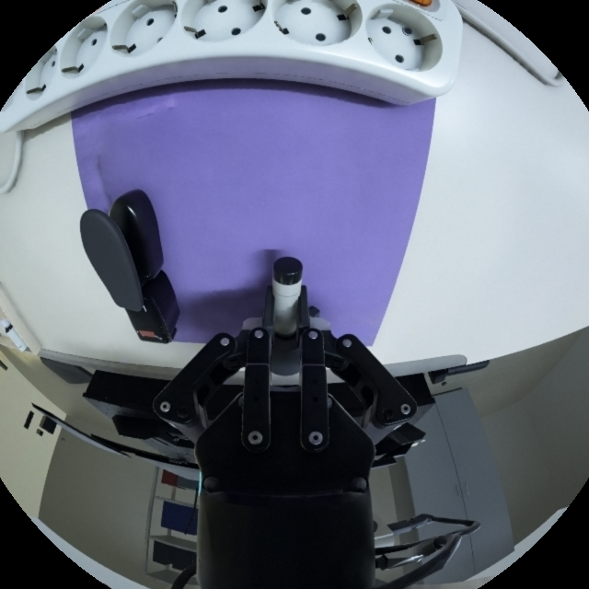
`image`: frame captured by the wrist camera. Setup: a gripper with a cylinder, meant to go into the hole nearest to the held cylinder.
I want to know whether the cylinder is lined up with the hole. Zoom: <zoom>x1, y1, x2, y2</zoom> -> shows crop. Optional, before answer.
<zoom>230, 240, 360, 370</zoom>
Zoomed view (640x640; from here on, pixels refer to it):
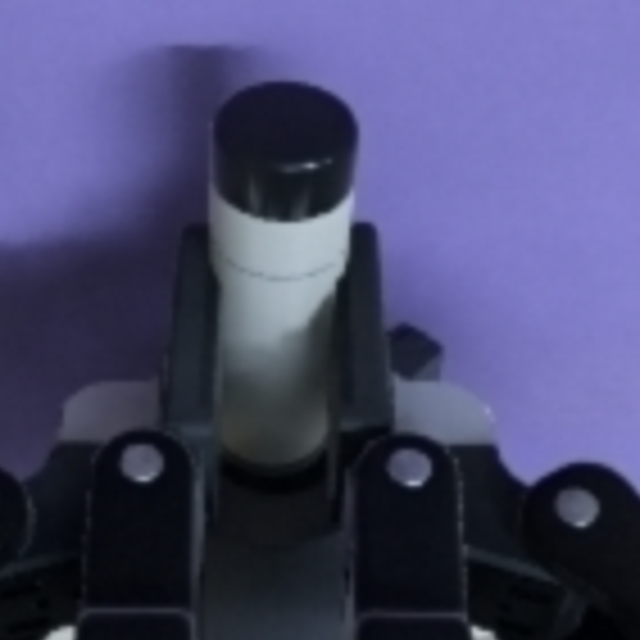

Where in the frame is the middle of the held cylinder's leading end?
[270, 430]

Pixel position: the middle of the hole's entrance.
[275, 445]

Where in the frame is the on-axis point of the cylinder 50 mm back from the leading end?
[282, 182]

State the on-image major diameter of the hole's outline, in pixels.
129 px

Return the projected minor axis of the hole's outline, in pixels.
95 px

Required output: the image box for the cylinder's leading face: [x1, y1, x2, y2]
[212, 386, 329, 478]

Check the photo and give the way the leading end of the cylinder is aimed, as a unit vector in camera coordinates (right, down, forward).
[-0.06, 0.72, 0.69]

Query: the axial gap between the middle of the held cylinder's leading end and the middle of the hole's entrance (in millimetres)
0.9 mm

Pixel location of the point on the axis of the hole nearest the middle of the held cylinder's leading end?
[275, 441]

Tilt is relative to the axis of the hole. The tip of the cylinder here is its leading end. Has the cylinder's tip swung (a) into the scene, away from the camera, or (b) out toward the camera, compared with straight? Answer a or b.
a

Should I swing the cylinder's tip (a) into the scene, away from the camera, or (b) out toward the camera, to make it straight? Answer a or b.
b

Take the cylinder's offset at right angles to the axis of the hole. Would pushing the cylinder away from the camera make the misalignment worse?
Yes
